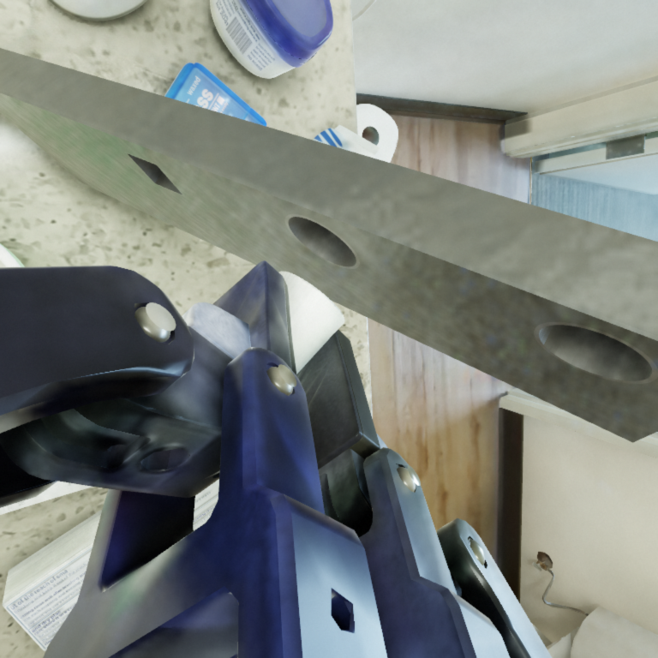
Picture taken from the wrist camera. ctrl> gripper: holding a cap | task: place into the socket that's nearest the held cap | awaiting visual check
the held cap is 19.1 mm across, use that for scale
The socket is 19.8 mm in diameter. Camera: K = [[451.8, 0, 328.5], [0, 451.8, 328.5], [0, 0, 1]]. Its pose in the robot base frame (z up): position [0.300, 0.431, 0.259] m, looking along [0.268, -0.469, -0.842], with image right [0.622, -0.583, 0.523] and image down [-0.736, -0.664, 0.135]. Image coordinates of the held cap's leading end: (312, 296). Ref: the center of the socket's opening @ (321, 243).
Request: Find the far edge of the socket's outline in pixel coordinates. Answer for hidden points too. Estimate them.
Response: (315, 253)
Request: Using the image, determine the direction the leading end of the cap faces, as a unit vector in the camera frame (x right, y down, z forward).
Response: [0.59, -0.79, 0.18]
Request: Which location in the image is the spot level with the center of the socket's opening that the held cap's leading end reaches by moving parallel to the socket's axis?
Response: (343, 247)
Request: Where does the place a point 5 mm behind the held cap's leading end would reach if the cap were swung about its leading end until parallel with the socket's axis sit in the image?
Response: (301, 314)
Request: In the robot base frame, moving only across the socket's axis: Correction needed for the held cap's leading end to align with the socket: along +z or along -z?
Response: -z
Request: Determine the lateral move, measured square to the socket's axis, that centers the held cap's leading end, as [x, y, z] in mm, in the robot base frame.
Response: [-0.3, 2.0, -7.5]
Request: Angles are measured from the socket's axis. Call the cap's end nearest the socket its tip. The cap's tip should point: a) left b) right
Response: a
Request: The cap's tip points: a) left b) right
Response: b
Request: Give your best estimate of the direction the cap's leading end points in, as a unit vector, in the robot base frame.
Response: [0.99, 0.10, 0.05]
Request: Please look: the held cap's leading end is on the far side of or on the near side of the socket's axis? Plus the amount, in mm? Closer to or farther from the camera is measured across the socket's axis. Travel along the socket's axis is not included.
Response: 5.9 mm to the near side
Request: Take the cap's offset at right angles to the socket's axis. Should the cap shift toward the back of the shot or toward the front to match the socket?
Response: Toward the back
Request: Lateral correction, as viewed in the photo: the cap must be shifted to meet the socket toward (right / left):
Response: Left
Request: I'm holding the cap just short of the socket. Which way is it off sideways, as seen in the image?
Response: Right.
